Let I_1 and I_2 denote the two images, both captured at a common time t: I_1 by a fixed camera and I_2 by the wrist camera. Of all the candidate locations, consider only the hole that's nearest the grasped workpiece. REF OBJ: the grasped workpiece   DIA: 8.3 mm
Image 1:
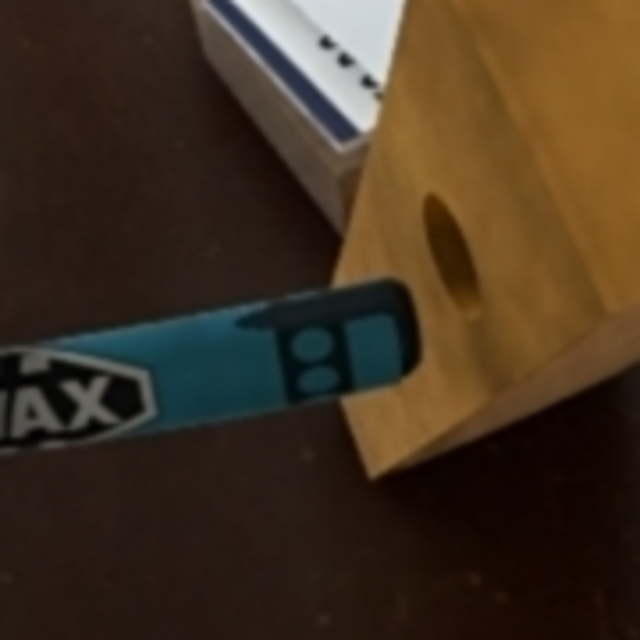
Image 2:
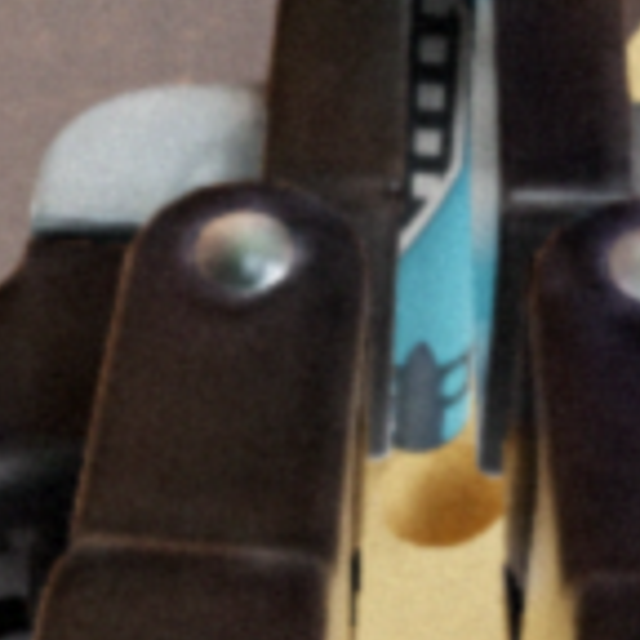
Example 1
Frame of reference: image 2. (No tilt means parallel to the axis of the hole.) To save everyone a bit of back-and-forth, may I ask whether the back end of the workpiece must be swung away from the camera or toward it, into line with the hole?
Away

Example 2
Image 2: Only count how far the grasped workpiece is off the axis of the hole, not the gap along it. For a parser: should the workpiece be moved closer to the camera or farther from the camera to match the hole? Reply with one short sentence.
It should be moved closer to the camera.

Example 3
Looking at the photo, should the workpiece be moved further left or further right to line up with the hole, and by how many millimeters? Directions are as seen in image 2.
Further right, 1 mm

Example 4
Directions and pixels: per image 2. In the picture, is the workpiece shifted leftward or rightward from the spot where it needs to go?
It's shifted leftward.

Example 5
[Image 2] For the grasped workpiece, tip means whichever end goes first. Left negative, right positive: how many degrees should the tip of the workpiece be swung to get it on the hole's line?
10°

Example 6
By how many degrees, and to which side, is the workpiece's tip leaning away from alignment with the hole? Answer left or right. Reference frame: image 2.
10 degrees, left

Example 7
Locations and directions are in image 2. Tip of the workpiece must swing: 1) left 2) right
2
